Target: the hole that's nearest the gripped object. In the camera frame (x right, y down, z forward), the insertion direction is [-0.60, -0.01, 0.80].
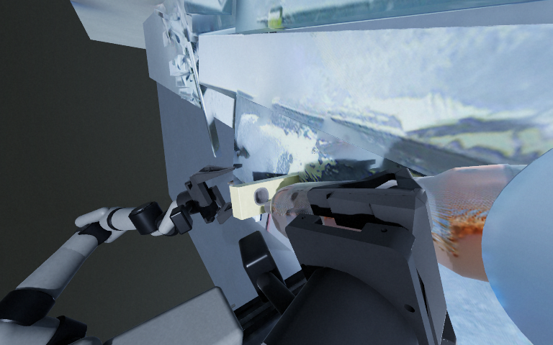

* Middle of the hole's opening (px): (261, 196)
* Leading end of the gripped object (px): (268, 207)
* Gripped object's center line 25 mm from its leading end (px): (280, 208)
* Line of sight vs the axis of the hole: 33°
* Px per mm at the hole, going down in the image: 0.7

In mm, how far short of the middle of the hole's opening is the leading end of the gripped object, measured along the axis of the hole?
Can't tell exactly at this size: roughly 6 to 37 mm. A closer look would help.
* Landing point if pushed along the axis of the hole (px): (264, 206)

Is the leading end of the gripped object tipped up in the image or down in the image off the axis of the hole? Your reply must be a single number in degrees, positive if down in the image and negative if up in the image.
7

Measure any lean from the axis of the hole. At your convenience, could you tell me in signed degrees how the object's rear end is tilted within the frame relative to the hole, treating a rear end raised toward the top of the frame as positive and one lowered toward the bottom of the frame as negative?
+7°

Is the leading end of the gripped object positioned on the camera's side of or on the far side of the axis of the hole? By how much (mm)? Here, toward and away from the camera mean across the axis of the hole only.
8.7 mm to the far side

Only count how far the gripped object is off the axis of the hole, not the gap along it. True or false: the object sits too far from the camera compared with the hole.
True

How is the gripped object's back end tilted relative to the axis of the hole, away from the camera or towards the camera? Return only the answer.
Away
